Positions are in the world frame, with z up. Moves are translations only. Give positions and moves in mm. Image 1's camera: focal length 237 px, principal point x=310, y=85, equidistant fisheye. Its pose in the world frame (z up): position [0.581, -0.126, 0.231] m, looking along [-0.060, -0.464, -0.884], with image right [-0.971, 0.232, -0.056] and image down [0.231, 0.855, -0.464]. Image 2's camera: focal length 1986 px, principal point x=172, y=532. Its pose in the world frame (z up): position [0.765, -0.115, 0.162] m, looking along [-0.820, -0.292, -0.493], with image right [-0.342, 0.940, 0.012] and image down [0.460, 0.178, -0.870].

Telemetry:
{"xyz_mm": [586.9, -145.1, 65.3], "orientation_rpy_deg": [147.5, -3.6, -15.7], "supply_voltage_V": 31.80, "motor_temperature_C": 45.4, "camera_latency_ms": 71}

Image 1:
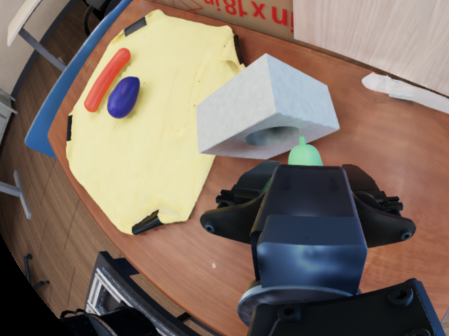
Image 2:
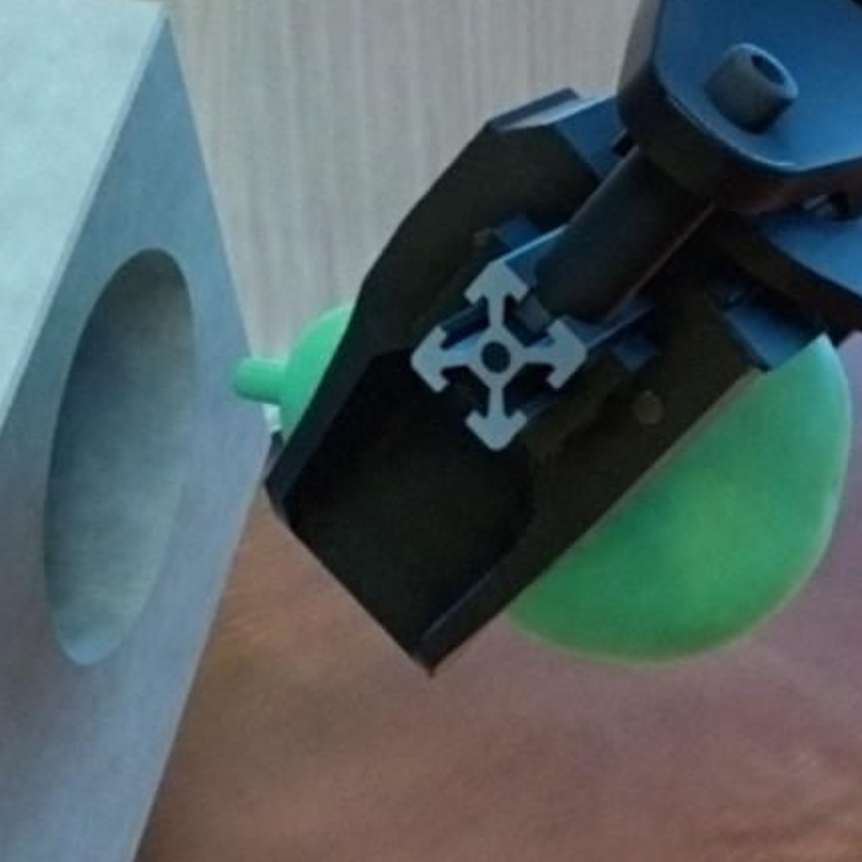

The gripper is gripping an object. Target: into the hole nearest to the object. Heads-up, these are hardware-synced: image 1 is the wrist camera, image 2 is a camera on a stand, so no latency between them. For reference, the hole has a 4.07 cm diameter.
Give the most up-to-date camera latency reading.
71 ms

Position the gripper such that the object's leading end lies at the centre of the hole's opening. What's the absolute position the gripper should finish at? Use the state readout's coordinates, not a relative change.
[607.0, -149.8, 64.8]

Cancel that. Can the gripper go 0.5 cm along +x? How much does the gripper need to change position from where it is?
[5.0, 0.0, 0.0]
